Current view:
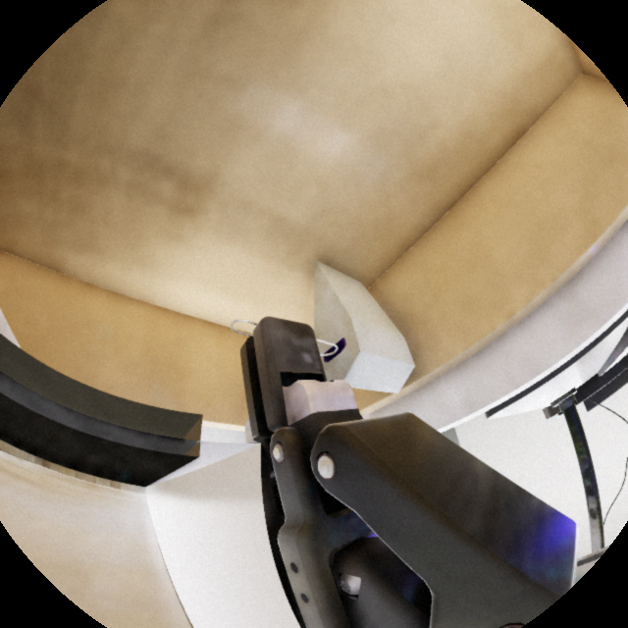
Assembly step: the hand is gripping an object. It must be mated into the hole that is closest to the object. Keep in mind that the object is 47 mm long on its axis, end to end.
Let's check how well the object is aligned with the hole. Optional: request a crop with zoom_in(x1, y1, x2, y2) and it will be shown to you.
zoom_in(290, 300, 390, 400)
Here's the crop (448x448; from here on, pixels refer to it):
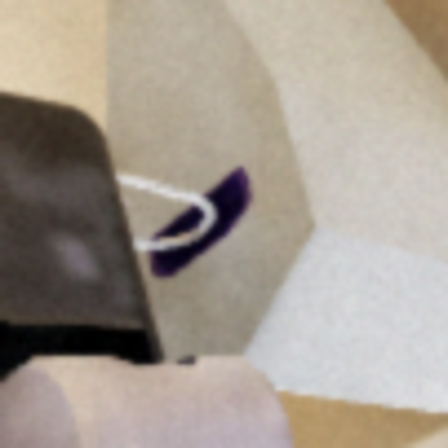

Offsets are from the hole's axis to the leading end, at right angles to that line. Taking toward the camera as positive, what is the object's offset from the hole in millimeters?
4.5 mm

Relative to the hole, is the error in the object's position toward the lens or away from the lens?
Toward the lens

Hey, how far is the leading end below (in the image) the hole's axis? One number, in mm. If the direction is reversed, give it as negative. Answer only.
0.3

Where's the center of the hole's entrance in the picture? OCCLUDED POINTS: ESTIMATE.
[198, 228]

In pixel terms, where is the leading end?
[204, 232]

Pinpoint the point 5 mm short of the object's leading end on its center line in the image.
[163, 221]

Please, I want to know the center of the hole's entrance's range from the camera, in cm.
11.8 cm

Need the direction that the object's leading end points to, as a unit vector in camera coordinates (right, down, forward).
[0.81, 0.30, 0.51]

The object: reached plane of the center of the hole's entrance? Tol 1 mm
No

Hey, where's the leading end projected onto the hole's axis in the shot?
[178, 222]

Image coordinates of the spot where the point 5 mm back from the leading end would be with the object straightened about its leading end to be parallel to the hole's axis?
[163, 221]
